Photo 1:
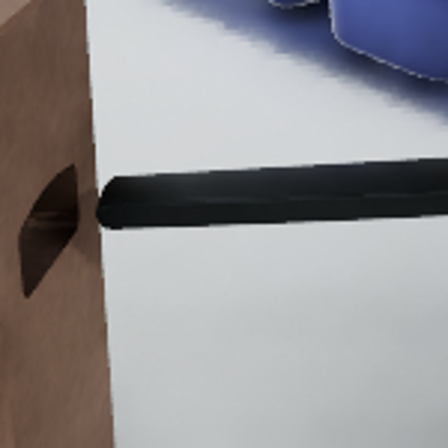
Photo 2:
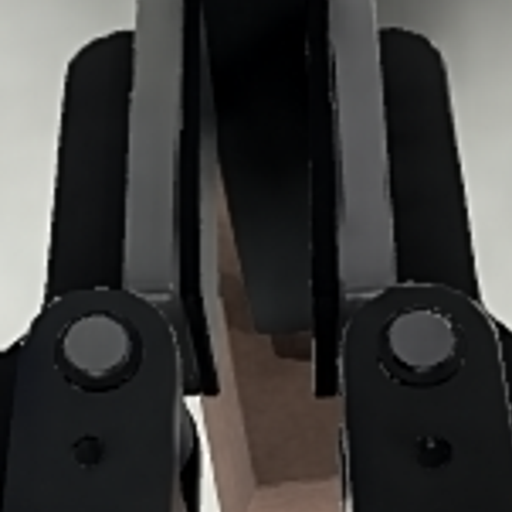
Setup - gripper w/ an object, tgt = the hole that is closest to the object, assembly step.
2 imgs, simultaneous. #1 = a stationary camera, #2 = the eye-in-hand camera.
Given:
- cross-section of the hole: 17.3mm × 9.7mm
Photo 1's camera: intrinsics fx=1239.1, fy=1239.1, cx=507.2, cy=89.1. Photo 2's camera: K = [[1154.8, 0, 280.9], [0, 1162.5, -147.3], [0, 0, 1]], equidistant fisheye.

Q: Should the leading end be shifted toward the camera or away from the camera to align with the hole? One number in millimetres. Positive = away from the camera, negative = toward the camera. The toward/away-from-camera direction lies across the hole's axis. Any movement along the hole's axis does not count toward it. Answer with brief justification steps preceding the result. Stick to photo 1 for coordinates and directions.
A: Photo 1: leading end at (99, 201), hole at (50, 224)
Photo 2: leading end at (284, 326), hole at (322, 333)
Let g be the gap along the axis, d the offset away from photo 1's camera, and s the offset downward in photo 1
s ≈ -2.9 mm
In photo 1 it looks 4.9 mm out along the axis: 0.94 g + 0.33 d = 4.9
In photo 2 it looks -6.0 mm across the axis (right is positive): -1.0 d - 0.03 s = -6.0
Solving: g = 3.1 mm, d = 6.1 mm
Final answer: -6.1
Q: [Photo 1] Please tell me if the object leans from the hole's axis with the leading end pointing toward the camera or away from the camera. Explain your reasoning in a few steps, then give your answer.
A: If it were straight, the object would be seen about 72° from end-on
It's seen about 81° from end-on
Its rear end leans 81 - 72 = 9° away from the camera, so its leading end points toward the camera
Final answer: toward
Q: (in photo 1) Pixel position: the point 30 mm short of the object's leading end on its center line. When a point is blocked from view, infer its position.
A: (361, 187)
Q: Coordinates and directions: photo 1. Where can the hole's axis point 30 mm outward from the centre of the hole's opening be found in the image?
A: (323, 243)
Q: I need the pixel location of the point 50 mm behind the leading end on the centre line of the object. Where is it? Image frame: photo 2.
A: (271, 165)
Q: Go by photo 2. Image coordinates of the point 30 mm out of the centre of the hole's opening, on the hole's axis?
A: (359, 238)
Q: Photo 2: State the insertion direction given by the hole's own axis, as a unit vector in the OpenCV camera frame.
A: [-0.15, 0.77, 0.62]
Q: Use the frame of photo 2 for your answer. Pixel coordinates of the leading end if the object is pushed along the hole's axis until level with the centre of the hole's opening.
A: (281, 335)
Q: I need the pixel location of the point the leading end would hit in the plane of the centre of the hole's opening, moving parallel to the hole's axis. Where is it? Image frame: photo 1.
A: (72, 199)
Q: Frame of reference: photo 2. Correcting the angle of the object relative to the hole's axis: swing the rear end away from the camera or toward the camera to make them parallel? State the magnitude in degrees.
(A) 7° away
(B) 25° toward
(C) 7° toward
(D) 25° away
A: A
